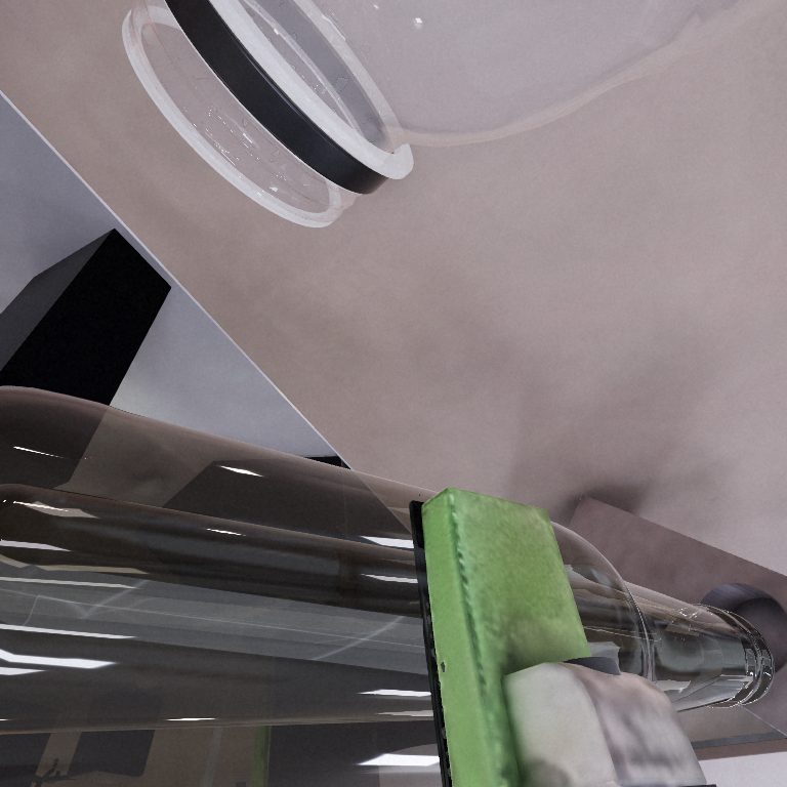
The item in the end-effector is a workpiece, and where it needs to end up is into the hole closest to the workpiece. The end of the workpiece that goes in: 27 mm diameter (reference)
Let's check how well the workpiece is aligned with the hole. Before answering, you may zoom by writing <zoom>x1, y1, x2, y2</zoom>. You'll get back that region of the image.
<zoom>527, 490, 787, 750</zoom>
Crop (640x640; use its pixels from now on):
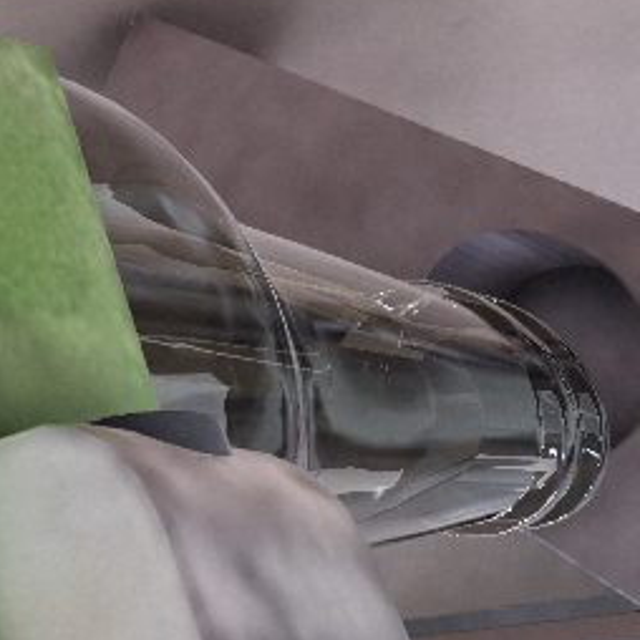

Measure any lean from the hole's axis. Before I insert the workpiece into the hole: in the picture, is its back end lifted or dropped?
Dropped

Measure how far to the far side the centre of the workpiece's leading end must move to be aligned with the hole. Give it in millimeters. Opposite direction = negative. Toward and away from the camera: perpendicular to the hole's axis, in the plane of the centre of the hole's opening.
0.5

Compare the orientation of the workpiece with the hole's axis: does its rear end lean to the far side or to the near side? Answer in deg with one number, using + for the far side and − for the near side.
-3

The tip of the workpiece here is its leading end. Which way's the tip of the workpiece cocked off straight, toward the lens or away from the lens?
Away

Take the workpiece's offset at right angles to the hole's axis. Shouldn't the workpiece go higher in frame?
Yes
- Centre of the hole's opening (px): [526, 341]
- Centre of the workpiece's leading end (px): [494, 407]
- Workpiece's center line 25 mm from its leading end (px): [387, 398]
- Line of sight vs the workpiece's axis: 24 degrees
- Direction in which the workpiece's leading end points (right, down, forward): [0.81, 0.30, 0.50]
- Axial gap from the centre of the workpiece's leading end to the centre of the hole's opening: 4.5 mm
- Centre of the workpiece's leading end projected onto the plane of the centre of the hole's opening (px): [512, 414]
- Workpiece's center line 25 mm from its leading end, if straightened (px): [384, 363]
